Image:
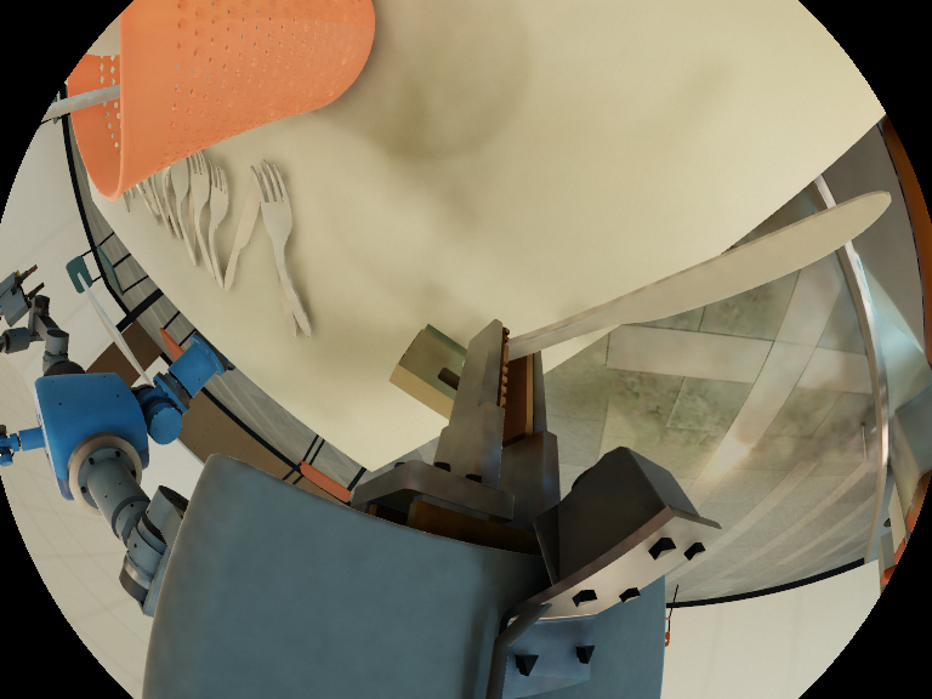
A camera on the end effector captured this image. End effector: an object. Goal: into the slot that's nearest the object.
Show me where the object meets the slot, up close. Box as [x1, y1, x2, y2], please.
[390, 310, 520, 440]
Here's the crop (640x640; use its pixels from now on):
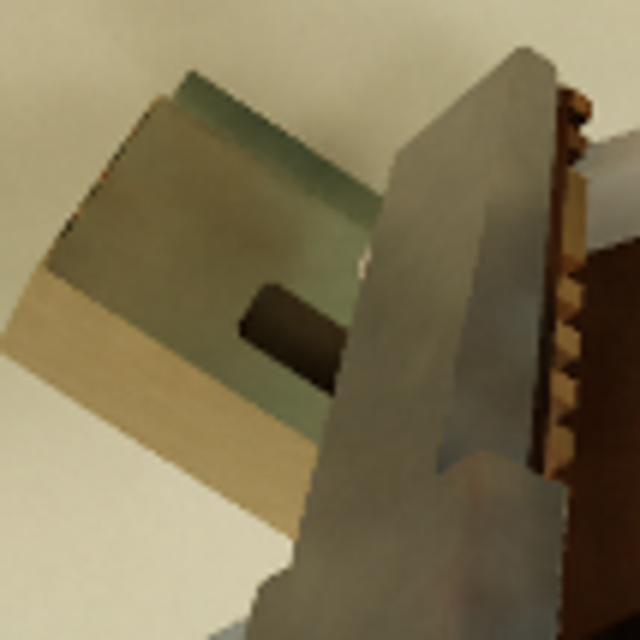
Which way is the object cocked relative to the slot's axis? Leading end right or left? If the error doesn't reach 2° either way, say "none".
left
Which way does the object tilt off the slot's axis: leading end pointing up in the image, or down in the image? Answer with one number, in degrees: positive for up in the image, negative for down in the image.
7
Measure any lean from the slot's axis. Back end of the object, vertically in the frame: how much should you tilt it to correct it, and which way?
7°, up
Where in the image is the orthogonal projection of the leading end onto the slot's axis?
[345, 318]
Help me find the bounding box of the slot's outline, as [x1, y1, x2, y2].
[232, 276, 392, 415]
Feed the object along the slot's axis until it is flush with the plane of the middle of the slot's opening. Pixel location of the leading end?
[340, 306]
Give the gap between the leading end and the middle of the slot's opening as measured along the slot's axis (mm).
9
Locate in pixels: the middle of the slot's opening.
[313, 346]
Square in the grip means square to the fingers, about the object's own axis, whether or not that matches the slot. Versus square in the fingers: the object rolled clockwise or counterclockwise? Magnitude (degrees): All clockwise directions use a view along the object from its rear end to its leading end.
8° counterclockwise
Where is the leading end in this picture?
[373, 277]
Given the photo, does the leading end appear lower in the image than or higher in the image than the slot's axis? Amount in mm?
4 mm higher
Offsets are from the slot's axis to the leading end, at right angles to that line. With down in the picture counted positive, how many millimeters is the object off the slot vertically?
-4 mm
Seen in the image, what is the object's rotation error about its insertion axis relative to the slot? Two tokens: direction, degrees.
anticlockwise 18
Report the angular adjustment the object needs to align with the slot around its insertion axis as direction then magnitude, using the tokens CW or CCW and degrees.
CW 18
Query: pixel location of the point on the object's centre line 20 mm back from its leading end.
[491, 235]
